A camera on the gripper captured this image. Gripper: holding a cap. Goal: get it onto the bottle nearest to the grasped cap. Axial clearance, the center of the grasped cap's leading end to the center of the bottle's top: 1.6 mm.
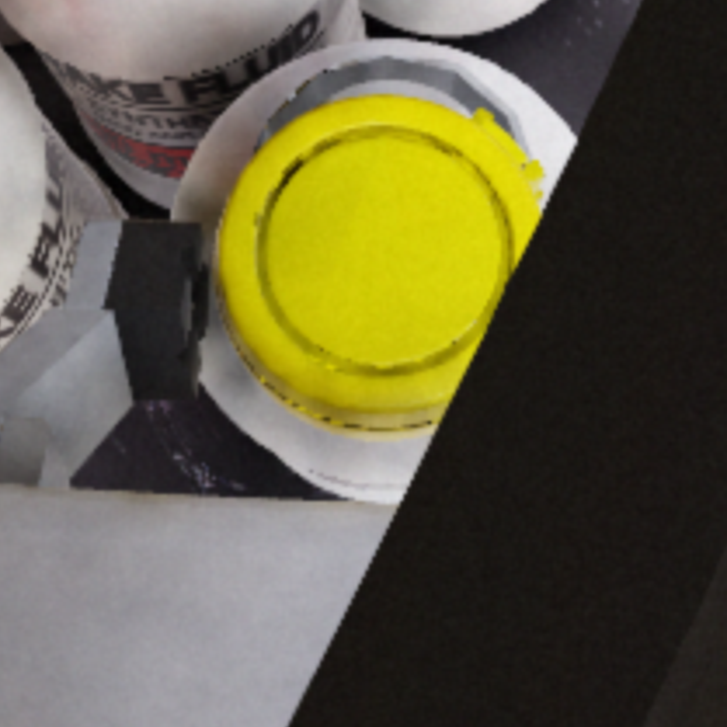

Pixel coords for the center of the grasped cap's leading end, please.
(388, 272)

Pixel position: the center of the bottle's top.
(389, 183)

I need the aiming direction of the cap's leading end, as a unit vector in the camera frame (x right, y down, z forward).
[-0.03, 0.24, 0.97]

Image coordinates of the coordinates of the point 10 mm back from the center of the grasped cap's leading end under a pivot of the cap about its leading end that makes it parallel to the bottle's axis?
(388, 255)

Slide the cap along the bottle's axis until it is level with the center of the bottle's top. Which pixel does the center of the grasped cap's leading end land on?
(388, 275)

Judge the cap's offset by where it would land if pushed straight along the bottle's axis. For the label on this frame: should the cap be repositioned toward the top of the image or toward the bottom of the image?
Top

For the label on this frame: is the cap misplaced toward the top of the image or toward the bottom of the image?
Bottom

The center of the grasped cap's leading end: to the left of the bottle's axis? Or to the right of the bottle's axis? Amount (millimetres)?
0.1 mm left

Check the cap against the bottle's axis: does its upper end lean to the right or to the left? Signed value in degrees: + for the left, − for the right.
-1
